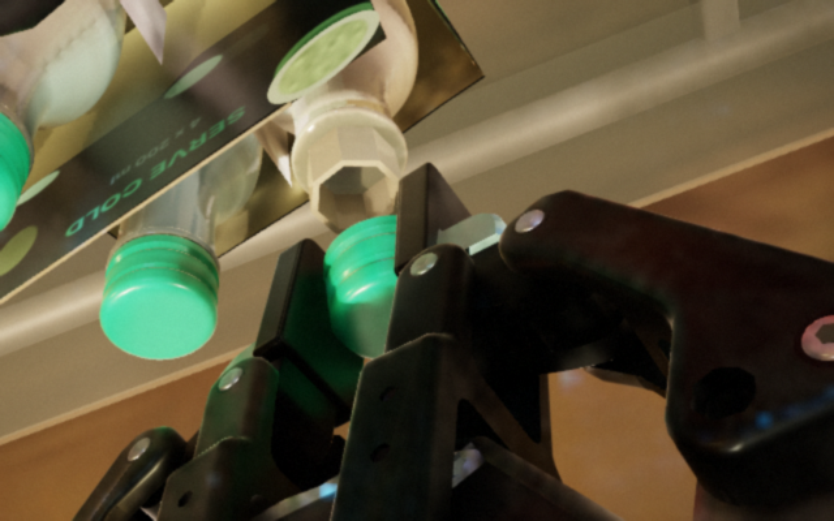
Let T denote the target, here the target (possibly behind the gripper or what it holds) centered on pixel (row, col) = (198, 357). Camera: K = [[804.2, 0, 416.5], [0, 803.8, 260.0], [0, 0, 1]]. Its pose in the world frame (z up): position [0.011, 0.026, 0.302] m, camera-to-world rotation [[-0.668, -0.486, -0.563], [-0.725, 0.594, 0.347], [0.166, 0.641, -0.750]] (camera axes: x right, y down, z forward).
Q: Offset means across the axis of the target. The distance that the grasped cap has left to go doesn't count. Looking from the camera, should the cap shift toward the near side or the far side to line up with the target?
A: Near side
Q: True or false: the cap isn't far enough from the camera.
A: False
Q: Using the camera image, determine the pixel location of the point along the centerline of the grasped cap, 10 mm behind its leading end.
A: [392, 296]
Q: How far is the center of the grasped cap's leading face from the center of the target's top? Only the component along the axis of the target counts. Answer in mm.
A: 14 mm
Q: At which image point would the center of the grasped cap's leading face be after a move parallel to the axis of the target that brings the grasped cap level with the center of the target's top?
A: [376, 219]
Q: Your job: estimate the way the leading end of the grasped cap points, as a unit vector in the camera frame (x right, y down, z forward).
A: [-0.17, -0.70, 0.69]
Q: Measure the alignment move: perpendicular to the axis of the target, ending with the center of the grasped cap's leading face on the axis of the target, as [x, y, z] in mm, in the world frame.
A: [7.1, -1.3, 0.0]
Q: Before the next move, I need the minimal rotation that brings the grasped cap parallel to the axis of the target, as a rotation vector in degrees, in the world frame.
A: [3, 4, 0]
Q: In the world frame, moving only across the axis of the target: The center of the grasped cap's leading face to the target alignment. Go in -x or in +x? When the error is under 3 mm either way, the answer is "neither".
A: +x
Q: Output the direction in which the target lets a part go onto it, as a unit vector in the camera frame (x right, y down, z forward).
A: [-0.17, -0.64, 0.75]
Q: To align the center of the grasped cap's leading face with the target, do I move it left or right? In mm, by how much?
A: 3 mm left
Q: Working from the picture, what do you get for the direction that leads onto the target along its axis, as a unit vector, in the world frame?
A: [0.00, 0.00, -1.00]
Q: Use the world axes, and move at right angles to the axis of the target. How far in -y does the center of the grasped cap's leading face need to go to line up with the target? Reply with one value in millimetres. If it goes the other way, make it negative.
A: 1
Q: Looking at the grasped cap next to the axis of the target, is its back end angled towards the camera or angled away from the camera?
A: Away
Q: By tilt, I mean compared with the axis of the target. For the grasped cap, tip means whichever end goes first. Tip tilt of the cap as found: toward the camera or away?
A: As found, the tip is tilted 5° toward the camera.
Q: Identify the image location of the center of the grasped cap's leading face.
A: [385, 260]
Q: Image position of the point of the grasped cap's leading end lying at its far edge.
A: [393, 301]
